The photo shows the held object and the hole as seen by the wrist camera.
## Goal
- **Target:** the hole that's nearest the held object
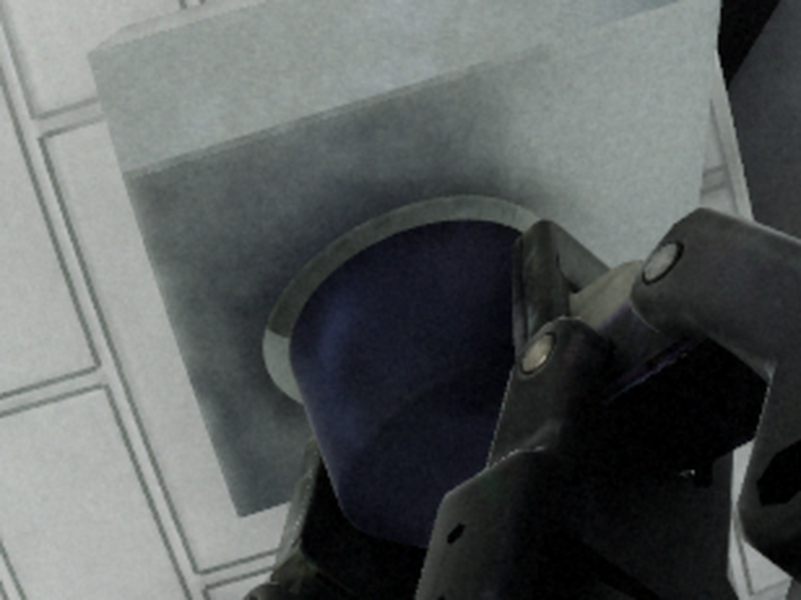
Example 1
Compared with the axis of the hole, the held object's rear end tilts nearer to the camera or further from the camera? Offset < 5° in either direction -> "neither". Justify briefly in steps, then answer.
If it were straight, the held object would be seen about 54° from end-on
It's seen about 51° from end-on
Its rear end leans 54 - 51 = 3° nearer to the camera, so its leading end points further from the camera
Final answer: neither
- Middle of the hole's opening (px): (414, 312)
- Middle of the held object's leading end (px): (423, 321)
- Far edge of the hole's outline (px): (452, 388)
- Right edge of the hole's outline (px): (554, 242)
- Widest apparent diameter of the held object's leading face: 280 px
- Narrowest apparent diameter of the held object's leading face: 176 px
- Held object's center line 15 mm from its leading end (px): (457, 394)
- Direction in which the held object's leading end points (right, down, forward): [-0.32, -0.58, 0.75]
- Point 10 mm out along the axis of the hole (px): (439, 361)
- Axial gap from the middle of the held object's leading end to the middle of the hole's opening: 1.3 mm
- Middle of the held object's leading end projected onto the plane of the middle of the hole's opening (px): (420, 314)
